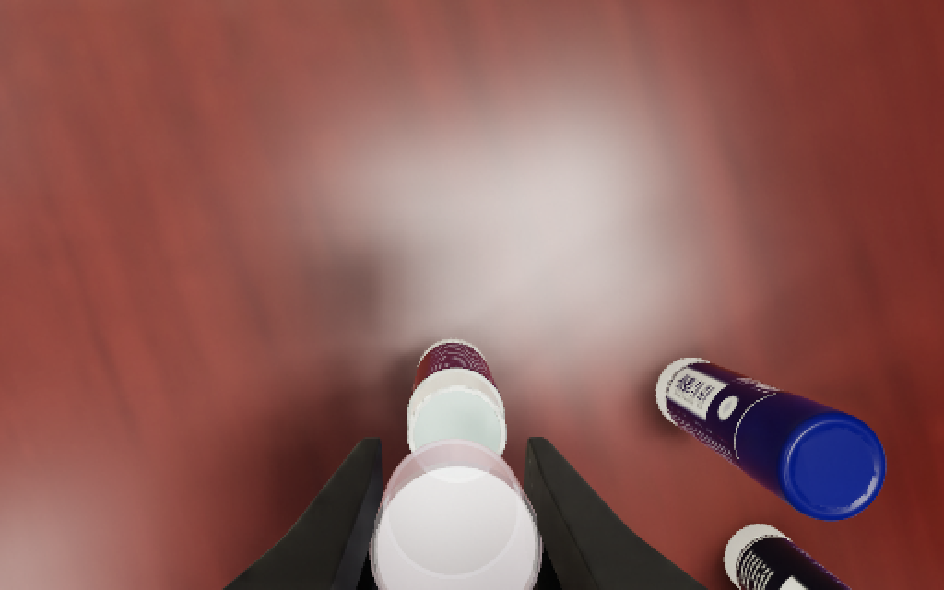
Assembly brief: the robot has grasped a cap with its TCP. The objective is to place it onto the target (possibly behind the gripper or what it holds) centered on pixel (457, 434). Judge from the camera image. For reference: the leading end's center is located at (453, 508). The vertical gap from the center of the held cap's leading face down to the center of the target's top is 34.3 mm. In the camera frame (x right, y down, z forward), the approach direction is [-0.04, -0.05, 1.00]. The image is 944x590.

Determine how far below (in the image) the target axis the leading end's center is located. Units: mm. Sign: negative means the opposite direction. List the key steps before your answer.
Leading end at (453, 508), target at (457, 434)
Gap along the axis ≈ 34.3 mm
Pushed straight on, it lands at (451, 456)
Its miss has a component of 21.7 px toward the bottom of the picture
Scale that way ≈ 4.36 px/mm
Offset = 21.7 / 4.36 = 5.0 mm
Final answer: 5.0
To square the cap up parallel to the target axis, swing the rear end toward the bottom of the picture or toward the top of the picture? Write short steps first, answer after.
Leading end at (453, 508)
20 mm back along its center line: (455, 540)
If it were straight, that would be at (454, 554)
The difference has a component of 13.9 px toward the top of the picture
At about 6.51 px/mm, that's 13.9 / 6.51 = 2.1 mm
Its rear end leans asin(2.1 / 20) = 6° that way, so its leading end points toward the bottom of the picture
Final answer: down
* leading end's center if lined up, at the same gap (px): (461, 481)
